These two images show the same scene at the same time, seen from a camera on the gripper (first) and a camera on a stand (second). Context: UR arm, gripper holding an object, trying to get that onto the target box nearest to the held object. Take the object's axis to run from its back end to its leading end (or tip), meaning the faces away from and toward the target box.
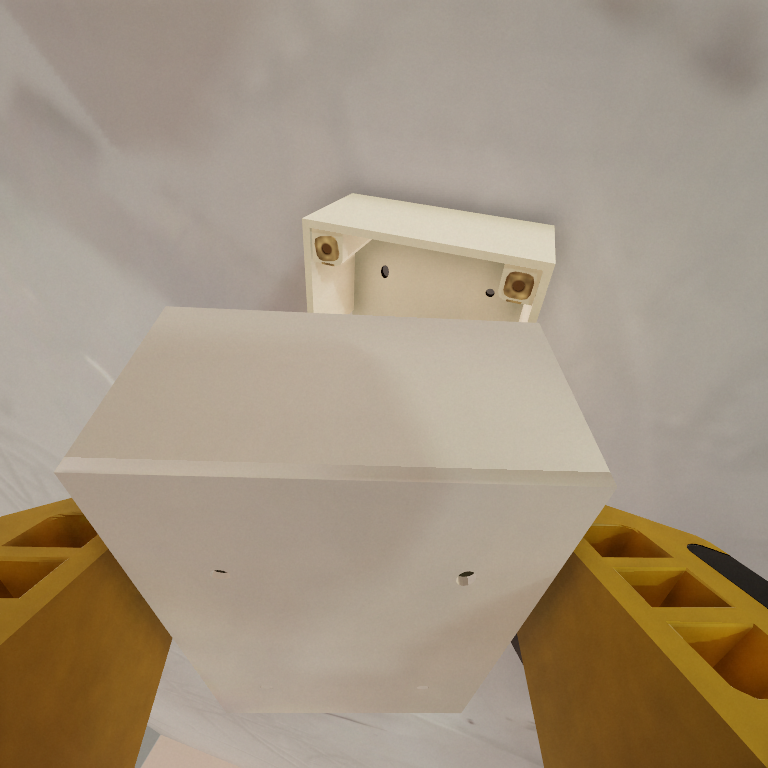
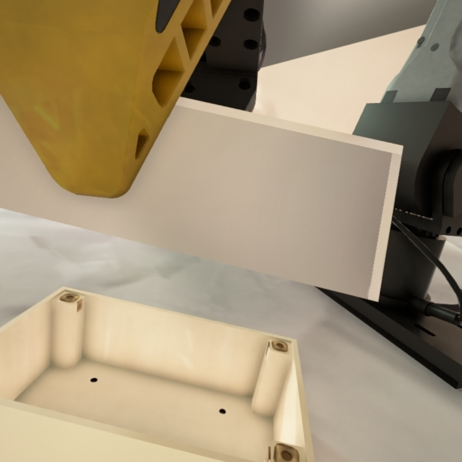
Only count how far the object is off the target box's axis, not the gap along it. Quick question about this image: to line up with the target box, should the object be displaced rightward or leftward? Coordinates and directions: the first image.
It should be displaced rightward.

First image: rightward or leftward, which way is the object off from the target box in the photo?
leftward

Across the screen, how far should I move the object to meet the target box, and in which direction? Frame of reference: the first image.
1 mm to the right

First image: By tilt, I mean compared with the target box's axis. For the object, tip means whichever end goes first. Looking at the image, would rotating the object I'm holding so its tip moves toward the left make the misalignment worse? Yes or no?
Yes

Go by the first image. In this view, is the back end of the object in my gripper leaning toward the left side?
No
